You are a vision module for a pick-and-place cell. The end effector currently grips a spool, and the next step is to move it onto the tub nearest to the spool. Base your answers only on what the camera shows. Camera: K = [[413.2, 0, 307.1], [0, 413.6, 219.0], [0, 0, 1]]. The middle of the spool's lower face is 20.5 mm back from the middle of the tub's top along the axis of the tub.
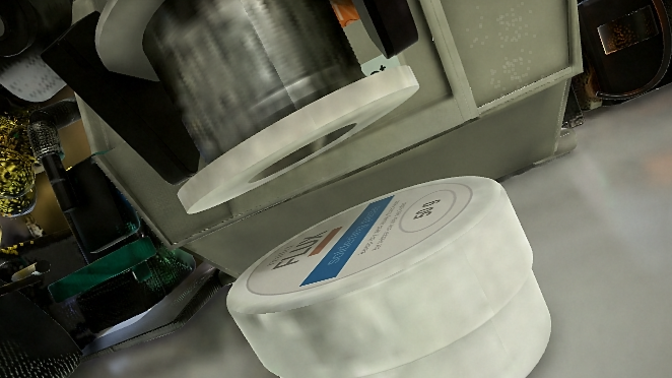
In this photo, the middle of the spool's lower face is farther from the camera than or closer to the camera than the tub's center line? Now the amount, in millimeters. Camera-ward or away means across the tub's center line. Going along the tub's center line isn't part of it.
Closer, 3.3 mm
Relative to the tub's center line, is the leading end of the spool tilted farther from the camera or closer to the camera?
Closer
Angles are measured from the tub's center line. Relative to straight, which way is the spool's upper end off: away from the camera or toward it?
Its upper end is off away from the camera.
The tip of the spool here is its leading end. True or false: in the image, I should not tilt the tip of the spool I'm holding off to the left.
False
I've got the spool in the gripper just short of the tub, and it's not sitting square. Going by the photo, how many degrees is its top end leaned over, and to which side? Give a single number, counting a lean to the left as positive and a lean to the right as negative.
4°
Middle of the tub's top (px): (353, 230)
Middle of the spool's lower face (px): (302, 154)
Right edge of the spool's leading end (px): (416, 92)
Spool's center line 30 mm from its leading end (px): (234, 26)
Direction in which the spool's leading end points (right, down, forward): [0.47, 0.88, 0.06]
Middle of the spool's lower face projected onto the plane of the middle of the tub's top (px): (340, 240)
